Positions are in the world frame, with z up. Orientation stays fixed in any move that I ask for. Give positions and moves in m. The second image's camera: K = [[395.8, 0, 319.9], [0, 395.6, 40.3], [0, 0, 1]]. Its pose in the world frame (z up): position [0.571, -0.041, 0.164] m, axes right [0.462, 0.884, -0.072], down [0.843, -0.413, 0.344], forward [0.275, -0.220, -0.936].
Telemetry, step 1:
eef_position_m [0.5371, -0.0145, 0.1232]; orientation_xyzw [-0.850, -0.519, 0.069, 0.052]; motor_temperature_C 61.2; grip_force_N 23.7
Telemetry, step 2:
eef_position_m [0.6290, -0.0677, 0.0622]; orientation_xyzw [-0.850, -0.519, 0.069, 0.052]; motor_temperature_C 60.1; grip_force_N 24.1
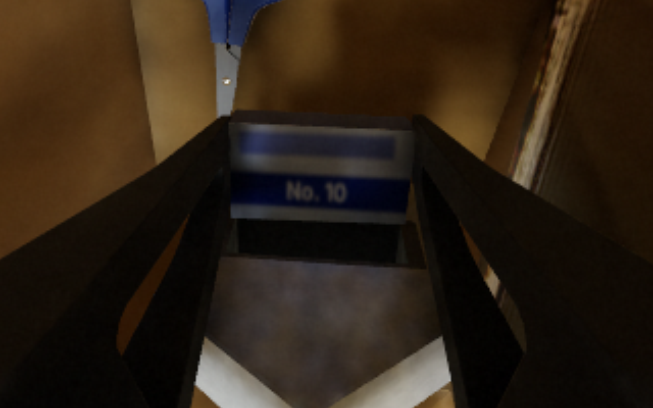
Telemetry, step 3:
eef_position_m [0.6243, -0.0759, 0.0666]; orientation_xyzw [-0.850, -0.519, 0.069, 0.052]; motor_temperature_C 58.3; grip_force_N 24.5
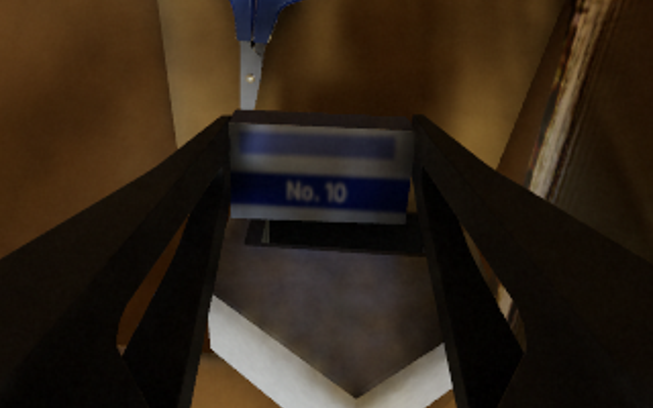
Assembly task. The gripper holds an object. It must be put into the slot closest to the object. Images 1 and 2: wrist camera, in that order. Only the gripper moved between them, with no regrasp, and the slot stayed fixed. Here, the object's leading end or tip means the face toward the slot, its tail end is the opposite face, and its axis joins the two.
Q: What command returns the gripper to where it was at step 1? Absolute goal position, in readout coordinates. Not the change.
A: [0.5371, -0.0145, 0.1232]
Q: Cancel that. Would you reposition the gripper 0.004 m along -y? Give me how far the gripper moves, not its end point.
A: [0.0000, -0.0040, 0.0000]
